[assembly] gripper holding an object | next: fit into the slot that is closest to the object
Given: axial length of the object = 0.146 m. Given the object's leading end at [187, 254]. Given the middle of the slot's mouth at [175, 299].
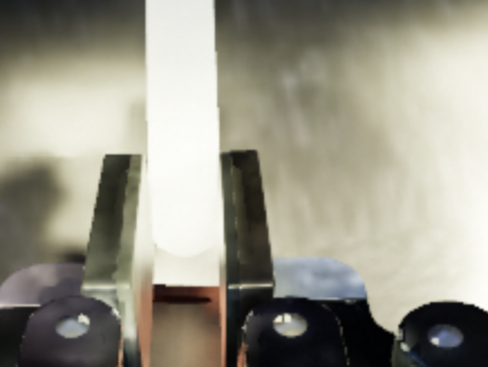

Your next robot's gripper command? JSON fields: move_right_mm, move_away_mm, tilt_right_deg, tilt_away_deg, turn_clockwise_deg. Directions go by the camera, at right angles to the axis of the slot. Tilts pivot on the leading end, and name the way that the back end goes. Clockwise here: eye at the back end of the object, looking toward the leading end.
{"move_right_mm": -1.5, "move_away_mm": -4.1, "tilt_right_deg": 6, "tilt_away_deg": 0, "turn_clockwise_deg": 0}
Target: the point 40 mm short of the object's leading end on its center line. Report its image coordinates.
[175, 48]
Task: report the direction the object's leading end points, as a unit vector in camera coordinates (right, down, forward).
[0.05, 0.90, 0.43]
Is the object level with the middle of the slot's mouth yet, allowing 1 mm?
No
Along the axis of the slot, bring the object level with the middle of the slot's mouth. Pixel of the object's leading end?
[185, 286]
